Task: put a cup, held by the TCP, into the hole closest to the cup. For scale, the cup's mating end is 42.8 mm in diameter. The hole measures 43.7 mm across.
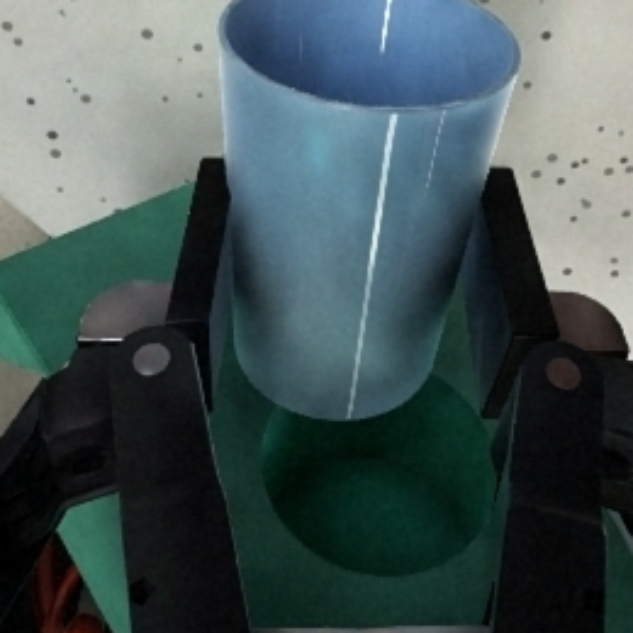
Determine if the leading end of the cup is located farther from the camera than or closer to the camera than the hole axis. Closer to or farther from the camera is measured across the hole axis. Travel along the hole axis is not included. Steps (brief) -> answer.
Leading end at [334, 340], hole at [379, 454]
Gap along the axis ≈ 13.4 mm
Pushed straight in, it lands at [328, 388]
Its miss has a component of 57.2 px farther from the camera
Scale that way ≈ 4.57 px/mm
Offset = 57.2 / 4.57 = 12.5 mm
=> Farther

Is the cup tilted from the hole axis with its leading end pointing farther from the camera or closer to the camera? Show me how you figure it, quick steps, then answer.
If it were straight, the cup would be seen about 41° from end-on
It's seen about 45° from end-on
Its tail end leans 45 - 41 = 4° farther from the camera, so its leading end points closer to the camera
=> Closer
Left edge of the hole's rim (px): [263, 435]
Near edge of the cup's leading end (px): [319, 422]
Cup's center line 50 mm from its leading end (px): [360, 116]
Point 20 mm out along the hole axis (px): [392, 381]
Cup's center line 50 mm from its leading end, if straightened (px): [361, 127]
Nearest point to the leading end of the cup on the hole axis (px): [388, 406]
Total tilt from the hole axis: 4 deg
